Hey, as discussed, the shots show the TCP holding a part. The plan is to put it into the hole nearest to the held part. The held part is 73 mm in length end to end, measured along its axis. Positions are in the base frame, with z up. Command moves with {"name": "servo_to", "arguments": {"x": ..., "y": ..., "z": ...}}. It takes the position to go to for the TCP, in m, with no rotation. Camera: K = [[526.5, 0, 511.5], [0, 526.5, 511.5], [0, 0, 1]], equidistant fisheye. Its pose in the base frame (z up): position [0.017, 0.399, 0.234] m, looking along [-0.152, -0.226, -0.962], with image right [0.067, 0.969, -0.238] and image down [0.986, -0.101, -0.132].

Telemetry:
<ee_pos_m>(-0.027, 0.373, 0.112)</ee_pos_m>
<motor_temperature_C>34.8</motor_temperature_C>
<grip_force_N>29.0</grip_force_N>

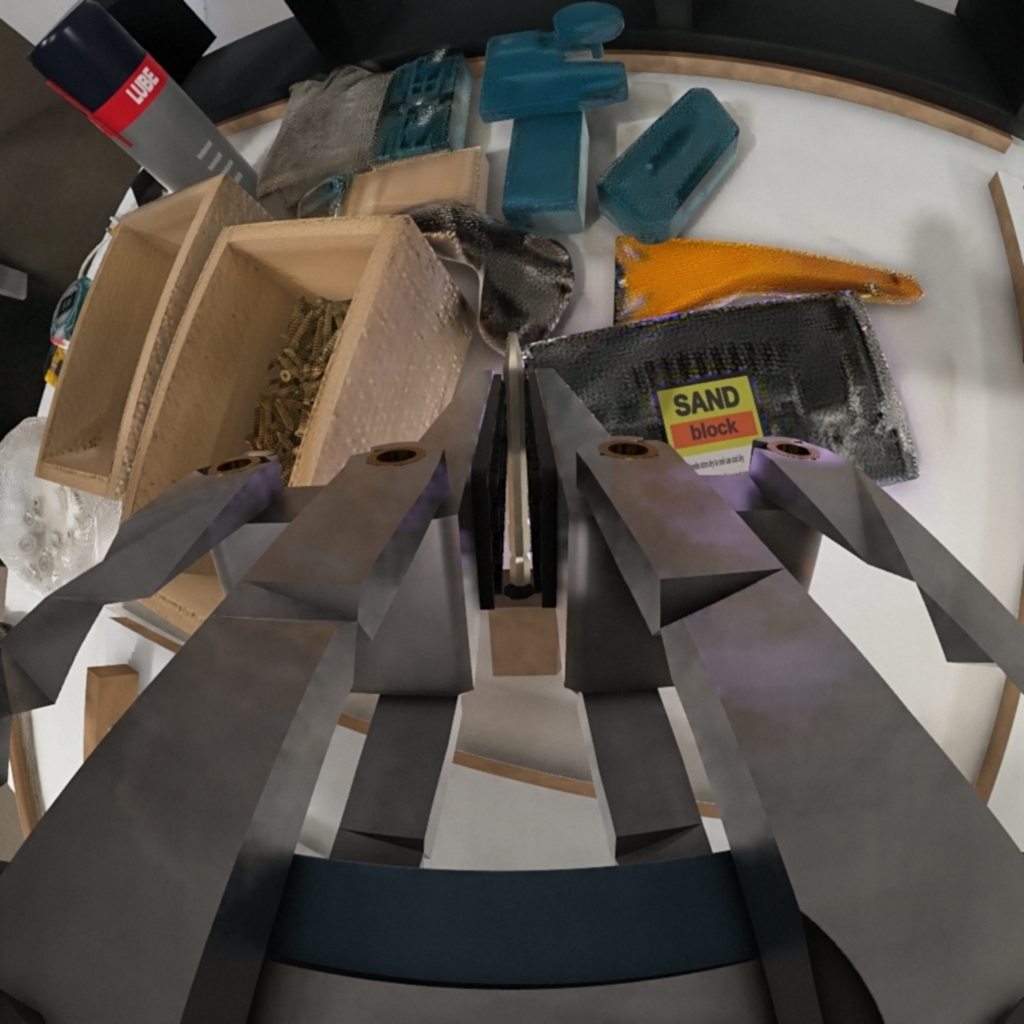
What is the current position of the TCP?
(-0.027, 0.373, 0.112)
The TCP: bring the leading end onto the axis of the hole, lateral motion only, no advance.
{"name": "servo_to", "arguments": {"x": -0.026, "y": 0.373, "z": 0.114}}
